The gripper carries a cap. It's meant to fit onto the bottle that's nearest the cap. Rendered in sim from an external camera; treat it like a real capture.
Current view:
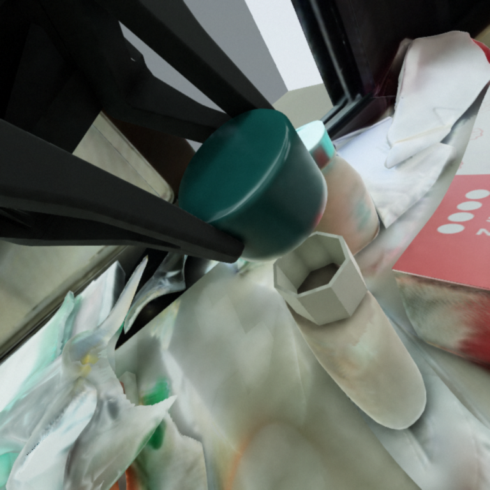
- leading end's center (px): (270, 208)

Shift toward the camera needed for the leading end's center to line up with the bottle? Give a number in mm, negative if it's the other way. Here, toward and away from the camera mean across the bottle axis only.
0.2
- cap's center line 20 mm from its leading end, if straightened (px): (232, 154)

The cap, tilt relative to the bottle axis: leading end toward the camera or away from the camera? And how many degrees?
away, 15°
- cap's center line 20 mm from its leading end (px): (229, 167)

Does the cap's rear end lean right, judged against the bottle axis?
no
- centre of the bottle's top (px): (307, 261)
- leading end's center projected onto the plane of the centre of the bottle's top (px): (306, 261)
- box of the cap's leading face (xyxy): [225, 160, 327, 262]

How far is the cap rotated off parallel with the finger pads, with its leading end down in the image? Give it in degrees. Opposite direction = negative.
-1
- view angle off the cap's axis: 47°
